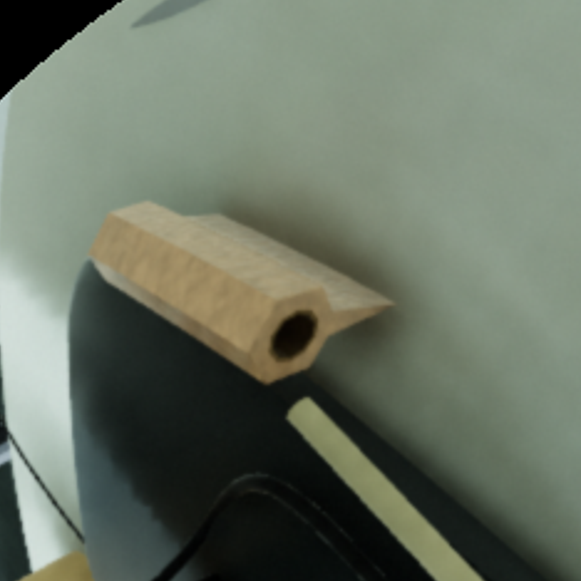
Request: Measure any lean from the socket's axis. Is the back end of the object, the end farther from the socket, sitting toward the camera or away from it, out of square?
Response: Away from it

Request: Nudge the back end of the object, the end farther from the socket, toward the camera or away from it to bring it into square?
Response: Toward the camera

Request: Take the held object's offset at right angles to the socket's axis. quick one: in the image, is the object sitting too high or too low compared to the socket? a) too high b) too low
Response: b

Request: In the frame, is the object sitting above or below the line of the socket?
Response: Below

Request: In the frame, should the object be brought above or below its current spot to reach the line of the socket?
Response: Above

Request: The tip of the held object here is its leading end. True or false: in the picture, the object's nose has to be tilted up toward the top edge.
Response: False
